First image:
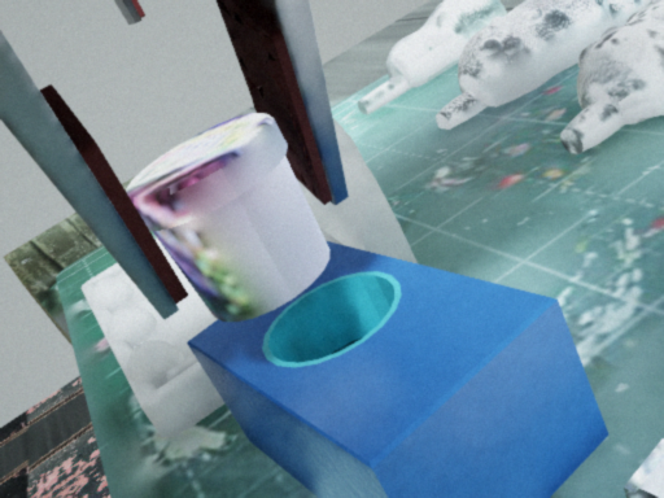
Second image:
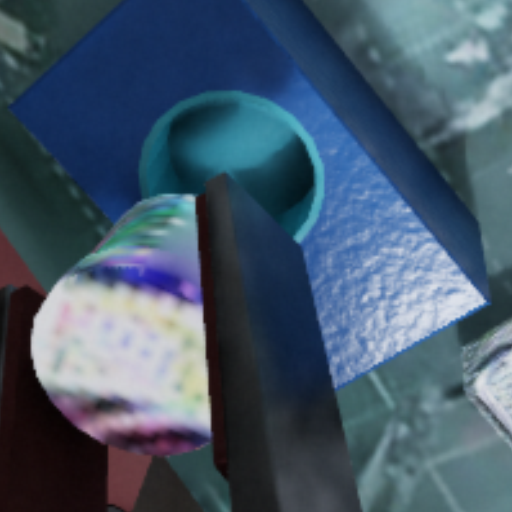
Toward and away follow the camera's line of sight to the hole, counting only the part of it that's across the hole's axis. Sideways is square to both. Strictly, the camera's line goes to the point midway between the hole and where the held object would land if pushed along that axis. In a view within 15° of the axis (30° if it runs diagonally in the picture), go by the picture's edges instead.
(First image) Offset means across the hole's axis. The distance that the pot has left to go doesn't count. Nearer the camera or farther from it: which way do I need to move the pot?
Farther from it.
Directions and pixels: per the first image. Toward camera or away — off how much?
6.4 mm toward the camera.
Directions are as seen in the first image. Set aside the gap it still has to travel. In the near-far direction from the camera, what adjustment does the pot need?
Move it farther from the camera.
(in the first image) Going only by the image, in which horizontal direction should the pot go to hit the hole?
Rightward
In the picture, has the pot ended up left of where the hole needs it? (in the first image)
Yes
